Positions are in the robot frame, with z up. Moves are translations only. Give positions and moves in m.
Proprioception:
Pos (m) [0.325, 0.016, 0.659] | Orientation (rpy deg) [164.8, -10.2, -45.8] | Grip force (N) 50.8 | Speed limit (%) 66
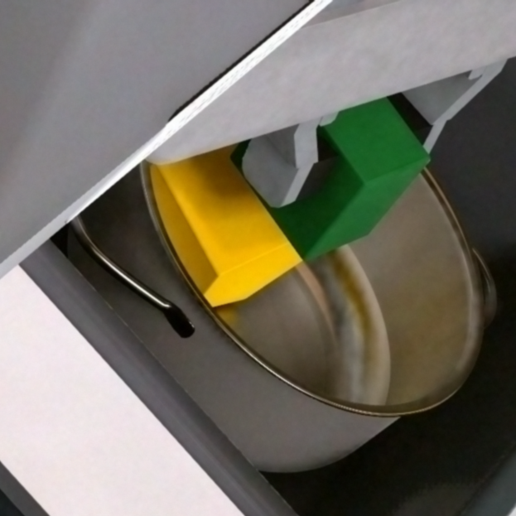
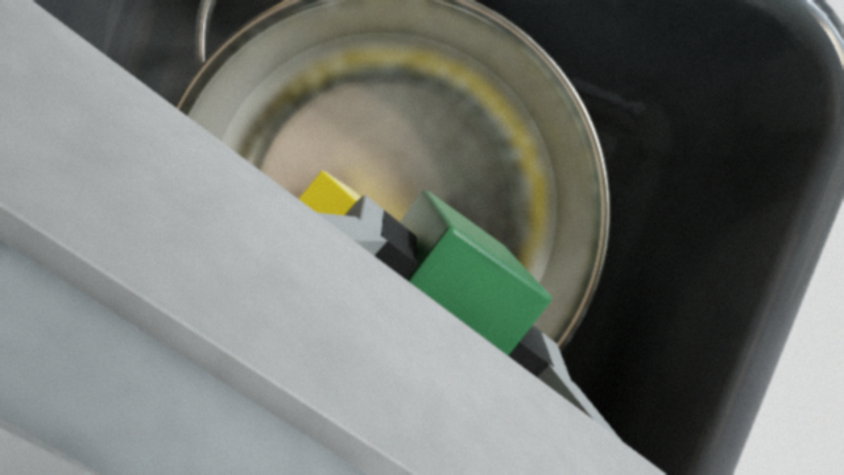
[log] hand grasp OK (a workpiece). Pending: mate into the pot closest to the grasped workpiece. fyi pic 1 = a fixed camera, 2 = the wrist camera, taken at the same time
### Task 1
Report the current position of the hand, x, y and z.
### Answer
[0.325, 0.016, 0.659]
